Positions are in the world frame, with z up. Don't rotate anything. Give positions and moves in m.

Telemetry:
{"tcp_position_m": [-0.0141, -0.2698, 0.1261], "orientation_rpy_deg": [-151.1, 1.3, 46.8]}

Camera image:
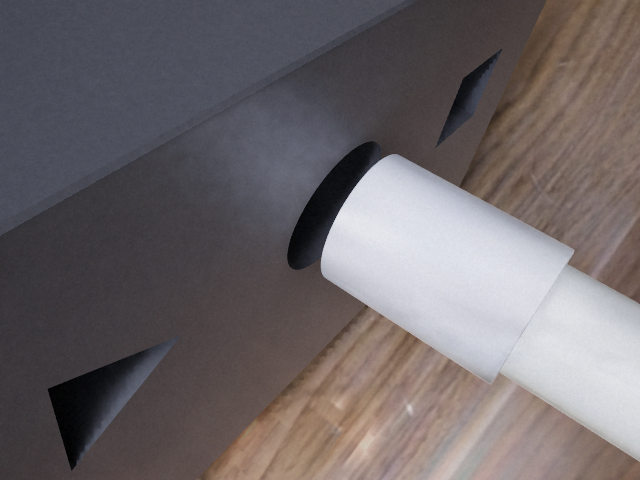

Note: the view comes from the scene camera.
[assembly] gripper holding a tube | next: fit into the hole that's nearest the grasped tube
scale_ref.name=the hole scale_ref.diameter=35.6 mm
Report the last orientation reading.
[-151.1, 1.3, 46.8]
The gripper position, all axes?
[-0.0141, -0.2698, 0.1261]
